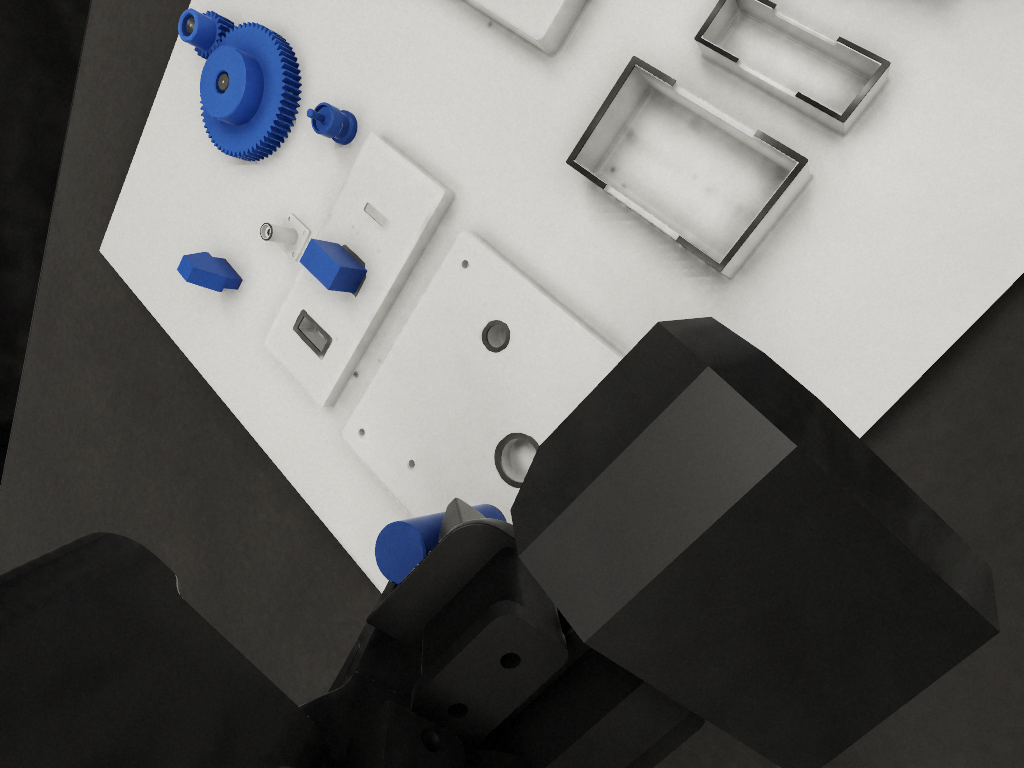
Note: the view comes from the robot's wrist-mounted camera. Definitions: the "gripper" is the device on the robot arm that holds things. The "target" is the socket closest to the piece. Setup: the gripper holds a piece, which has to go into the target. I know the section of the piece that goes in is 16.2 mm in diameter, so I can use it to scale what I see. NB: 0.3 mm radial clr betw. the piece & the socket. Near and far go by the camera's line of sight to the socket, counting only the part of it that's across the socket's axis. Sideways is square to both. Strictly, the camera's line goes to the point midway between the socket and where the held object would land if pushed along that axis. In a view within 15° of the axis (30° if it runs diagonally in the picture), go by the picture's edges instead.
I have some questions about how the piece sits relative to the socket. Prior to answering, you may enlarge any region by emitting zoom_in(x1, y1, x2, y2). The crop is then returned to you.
zoom_in(330, 350, 660, 680)
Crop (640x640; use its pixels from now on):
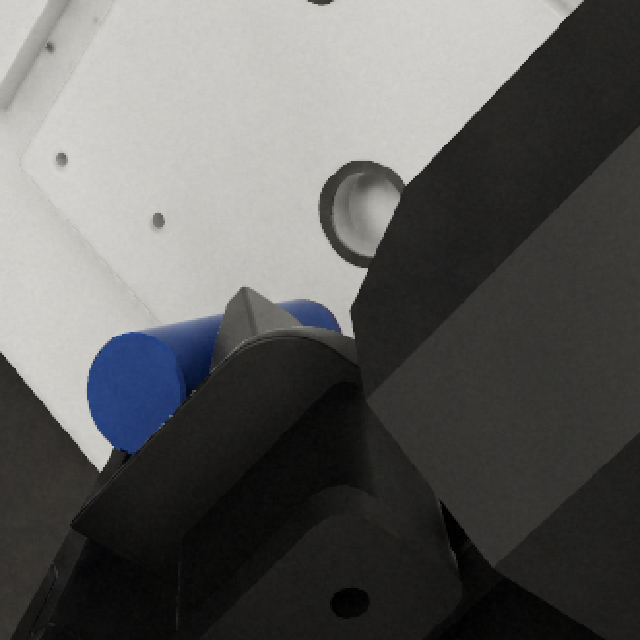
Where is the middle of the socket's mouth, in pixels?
(367, 214)
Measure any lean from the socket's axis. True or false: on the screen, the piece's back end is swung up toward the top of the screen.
True
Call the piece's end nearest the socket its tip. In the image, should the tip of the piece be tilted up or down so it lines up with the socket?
up
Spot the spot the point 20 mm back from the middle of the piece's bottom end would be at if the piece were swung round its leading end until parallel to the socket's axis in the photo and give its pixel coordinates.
(237, 378)
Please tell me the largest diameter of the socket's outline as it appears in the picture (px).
86
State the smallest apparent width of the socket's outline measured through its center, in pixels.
73
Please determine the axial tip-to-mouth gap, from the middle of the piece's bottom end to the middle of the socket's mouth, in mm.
36.3
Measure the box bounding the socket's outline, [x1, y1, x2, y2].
[330, 172, 405, 257]
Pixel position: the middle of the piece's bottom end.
(303, 346)
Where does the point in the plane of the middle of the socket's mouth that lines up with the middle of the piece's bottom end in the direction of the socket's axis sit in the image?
(398, 298)
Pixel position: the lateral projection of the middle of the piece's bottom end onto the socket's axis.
(268, 248)
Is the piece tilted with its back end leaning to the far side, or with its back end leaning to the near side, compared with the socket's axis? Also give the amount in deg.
6° to the near side
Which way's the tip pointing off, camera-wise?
Away from the camera.
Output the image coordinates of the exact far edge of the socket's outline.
(333, 229)
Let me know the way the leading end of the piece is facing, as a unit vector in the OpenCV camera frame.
[0.43, 0.08, 0.90]
